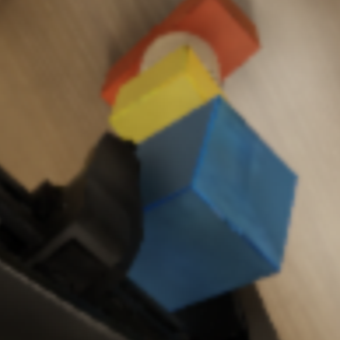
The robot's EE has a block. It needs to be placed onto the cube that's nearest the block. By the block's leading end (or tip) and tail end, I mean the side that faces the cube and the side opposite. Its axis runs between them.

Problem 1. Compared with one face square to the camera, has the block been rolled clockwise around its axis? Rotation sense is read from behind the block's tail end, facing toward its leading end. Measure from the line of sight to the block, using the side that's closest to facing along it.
yes
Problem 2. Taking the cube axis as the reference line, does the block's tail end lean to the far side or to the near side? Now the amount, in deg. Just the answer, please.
far side, 18 deg
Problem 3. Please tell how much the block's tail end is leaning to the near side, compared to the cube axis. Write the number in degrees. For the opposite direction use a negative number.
-18
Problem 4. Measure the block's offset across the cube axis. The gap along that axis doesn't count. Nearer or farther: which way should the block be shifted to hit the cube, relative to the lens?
Farther
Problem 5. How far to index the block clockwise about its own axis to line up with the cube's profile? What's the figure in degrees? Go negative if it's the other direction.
5
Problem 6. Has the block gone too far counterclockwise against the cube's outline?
Yes
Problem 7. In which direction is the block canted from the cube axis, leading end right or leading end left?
right
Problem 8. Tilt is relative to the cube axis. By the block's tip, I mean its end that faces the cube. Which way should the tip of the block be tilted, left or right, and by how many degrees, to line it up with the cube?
Left, 10 degrees
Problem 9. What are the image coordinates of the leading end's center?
[169, 184]
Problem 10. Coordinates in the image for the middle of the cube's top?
[172, 132]
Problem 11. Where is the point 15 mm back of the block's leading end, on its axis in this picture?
[154, 226]
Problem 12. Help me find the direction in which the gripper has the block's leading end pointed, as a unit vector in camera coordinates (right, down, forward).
[0.33, -0.60, 0.73]
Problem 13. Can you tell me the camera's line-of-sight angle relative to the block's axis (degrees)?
47 deg
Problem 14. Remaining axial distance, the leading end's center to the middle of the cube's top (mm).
Unclear from this far: roughly 29 to 52 mm. A closer look would settle it.
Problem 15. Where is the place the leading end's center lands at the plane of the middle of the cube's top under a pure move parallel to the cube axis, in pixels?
[176, 124]
